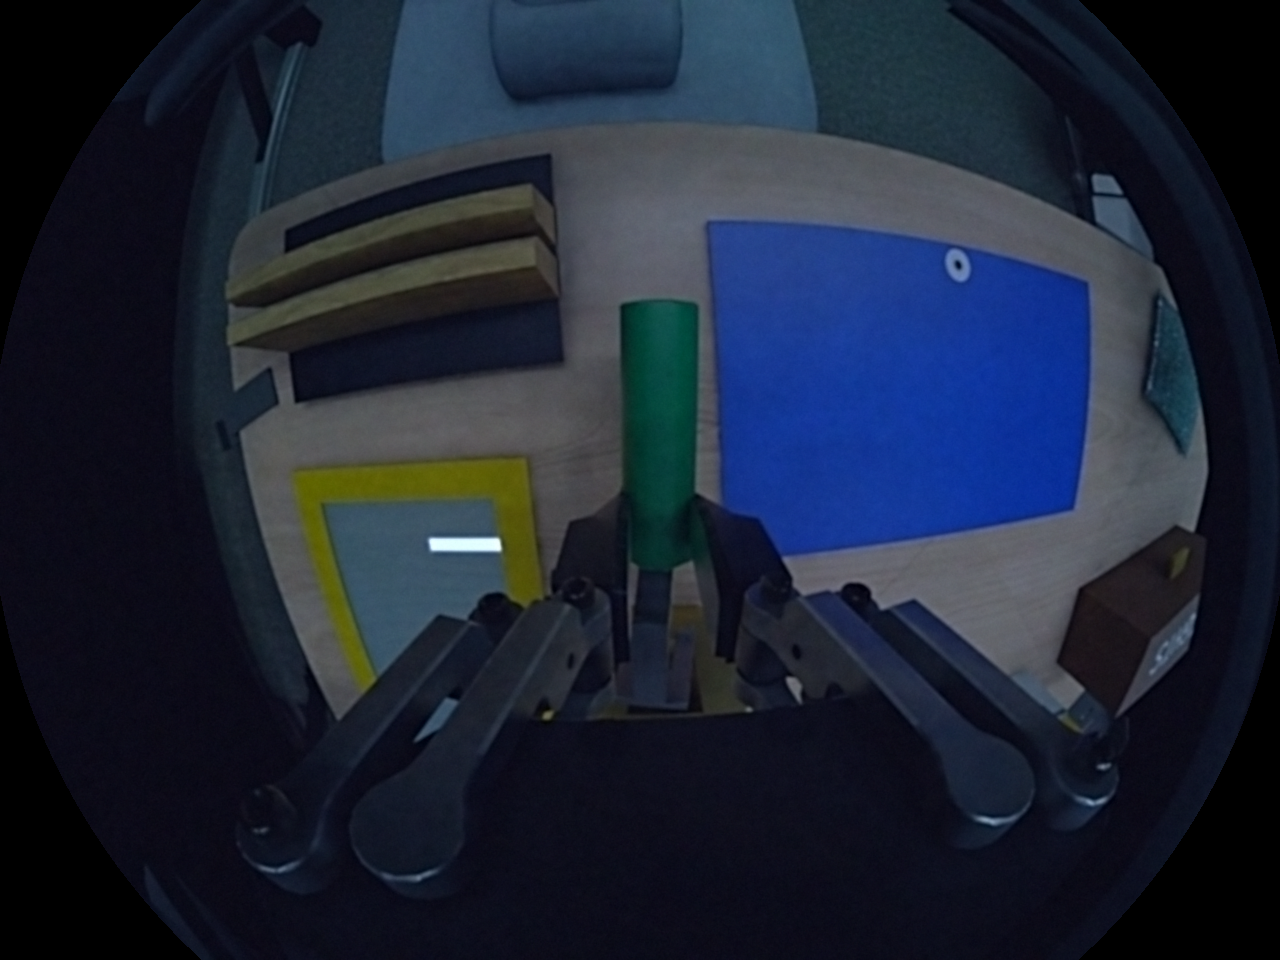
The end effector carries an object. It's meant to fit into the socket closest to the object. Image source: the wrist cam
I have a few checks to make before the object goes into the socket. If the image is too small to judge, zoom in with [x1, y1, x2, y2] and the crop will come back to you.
[330, 130, 940, 740]
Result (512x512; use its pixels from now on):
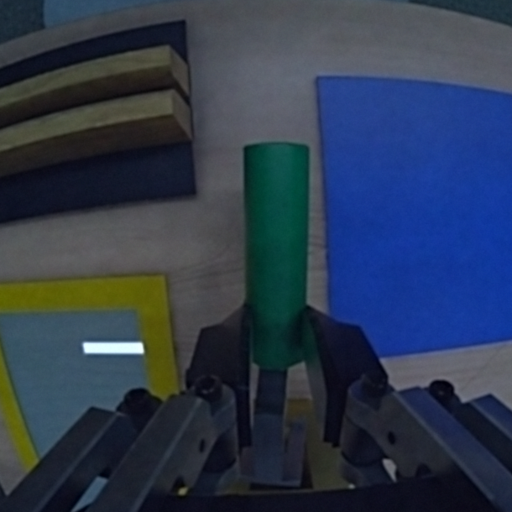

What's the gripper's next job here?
Swing the object's rear end 2° further from the camera, pivoting on its leading end. Turn it 9° anticlockwise, as seen from its rear end. Move the object 0.0019 m to the right and 0.0035 m further from the camera. Then guide it straight in.

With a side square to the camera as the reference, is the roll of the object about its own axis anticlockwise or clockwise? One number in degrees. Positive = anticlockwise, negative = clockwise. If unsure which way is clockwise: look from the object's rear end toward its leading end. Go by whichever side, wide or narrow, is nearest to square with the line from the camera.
-6

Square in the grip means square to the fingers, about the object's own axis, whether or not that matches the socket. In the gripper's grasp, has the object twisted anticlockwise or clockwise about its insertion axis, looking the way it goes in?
Clockwise

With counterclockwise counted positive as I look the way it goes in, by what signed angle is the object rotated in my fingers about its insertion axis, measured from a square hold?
-9°
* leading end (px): [274, 449]
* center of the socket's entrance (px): [278, 456]
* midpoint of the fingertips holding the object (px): [275, 311]
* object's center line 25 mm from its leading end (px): [275, 399]
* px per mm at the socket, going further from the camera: 1.5
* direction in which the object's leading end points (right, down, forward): [0.00, 0.95, 0.31]
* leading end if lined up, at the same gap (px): [279, 444]
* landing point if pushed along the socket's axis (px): [273, 461]
